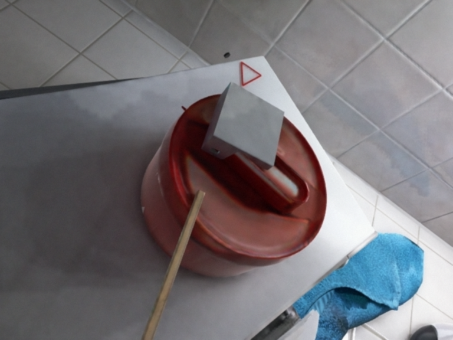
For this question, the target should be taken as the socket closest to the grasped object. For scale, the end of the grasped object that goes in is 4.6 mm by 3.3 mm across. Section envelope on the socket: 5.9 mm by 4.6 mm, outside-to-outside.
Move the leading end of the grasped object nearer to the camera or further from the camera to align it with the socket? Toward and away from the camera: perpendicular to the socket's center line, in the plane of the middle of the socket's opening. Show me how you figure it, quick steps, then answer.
Leading end at [201, 192], socket at [214, 151]
Gap along the axis ≈ 30.1 mm
Pushed straight in, it lands at [213, 152]
Its miss has a component of 1.7 px further from the camera
Scale that way ≈ 0.92 px/mm
Offset = 1.7 / 0.92 = 1.8 mm
So: nearer
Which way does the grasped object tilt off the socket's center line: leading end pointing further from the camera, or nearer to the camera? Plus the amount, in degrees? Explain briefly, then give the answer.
If it were straight, the grasped object would be seen about 61° from end-on
It's seen about 56° from end-on
Its rear end leans 61 - 56 = 5° nearer to the camera, so its leading end points further from the camera
So: 5° further
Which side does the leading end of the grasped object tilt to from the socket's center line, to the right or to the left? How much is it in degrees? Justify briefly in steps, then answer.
Leading end at [201, 192]
50 mm back along its center line: [173, 270]
If it were straight, that would be at [174, 273]
The difference has a component of 2.6 px to the left
At about 1.97 px/mm, that's 2.6 / 1.97 = 1.3 mm
Its rear end leans asin(1.3 / 50) = 1° that way, so its leading end points to the right
So: 1° right
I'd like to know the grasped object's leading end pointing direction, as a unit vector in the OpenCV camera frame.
[0.24, -0.74, 0.63]
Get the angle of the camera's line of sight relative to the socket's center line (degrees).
54
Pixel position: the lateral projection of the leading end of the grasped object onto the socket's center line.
[201, 190]
